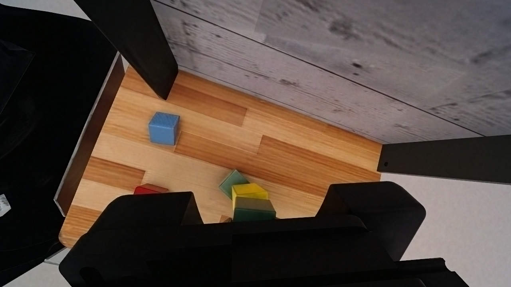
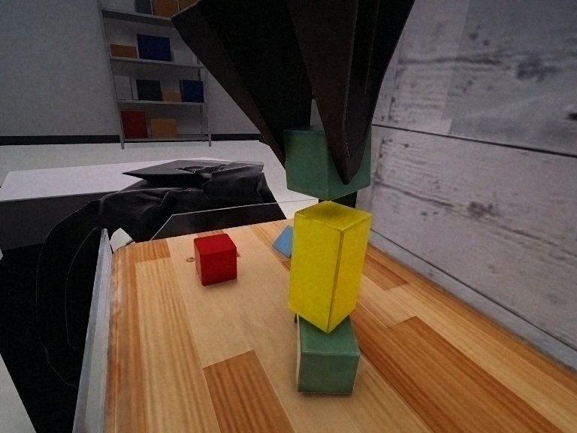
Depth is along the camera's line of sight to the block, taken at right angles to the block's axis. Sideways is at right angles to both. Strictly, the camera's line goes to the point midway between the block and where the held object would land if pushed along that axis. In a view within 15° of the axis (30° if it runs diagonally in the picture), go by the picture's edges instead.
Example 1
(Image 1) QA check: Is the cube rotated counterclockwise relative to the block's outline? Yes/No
No
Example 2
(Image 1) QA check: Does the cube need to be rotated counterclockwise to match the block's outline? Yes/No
Yes
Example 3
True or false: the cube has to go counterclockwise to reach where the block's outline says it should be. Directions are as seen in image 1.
True.
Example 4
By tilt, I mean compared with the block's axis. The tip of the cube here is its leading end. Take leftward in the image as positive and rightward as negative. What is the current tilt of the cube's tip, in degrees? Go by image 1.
-8°
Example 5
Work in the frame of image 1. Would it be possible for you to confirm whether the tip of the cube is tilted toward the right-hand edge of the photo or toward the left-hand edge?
It is tilted toward the right-hand edge.
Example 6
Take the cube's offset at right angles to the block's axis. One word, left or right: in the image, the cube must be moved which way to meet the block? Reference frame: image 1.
right
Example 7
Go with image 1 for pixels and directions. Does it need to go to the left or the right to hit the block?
right
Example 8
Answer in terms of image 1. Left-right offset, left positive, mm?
4.4 mm
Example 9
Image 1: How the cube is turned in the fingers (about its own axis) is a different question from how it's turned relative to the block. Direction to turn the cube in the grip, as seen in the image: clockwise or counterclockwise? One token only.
counterclockwise
